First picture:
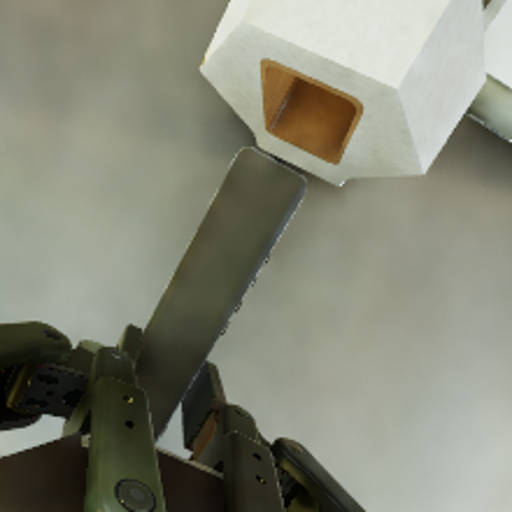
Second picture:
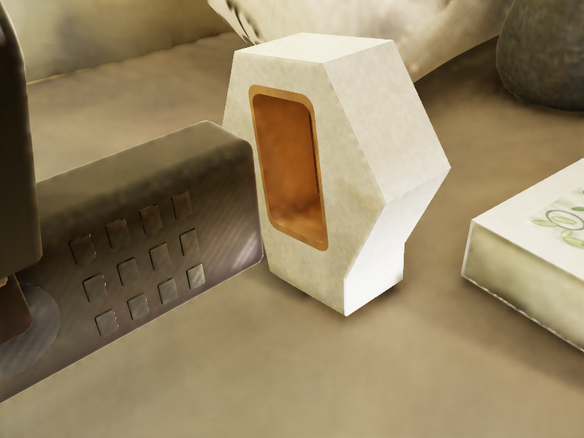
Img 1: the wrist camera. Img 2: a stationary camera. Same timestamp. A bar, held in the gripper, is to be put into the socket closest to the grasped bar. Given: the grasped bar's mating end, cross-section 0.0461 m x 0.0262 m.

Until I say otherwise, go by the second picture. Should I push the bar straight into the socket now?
Not yet. Roll the bar 8° counterclockwise, as seen from its tail end. Then guide it straight in.

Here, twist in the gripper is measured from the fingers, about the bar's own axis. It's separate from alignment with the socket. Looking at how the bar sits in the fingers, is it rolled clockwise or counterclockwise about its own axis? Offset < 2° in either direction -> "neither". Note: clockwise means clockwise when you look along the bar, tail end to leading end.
counterclockwise

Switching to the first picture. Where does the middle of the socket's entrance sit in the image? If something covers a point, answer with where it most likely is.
(305, 120)

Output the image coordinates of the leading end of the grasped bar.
(272, 174)

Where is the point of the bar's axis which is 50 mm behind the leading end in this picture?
(205, 292)

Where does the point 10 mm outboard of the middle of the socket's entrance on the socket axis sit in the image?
(290, 148)

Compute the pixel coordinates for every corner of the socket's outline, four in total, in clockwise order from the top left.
(264, 61), (359, 105), (334, 163), (268, 131)

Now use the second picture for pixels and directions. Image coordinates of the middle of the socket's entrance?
(288, 169)

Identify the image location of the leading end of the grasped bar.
(239, 190)

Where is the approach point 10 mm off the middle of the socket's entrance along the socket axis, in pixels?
(265, 179)

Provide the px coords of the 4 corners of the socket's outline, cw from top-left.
(250, 91), (309, 104), (325, 246), (271, 220)

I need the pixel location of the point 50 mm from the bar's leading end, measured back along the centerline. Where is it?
(97, 255)

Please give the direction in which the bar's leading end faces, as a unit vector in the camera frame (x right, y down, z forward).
[0.77, -0.40, 0.50]

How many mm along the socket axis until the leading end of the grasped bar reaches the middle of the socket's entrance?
20 mm

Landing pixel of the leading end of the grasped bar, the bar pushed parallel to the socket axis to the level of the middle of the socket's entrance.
(286, 169)

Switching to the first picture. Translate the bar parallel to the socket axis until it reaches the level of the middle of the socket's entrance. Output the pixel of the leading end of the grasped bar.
(302, 119)

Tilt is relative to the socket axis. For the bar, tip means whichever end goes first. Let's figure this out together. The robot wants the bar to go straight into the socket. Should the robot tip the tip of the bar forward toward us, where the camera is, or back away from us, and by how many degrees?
Back away from us, 2 degrees.
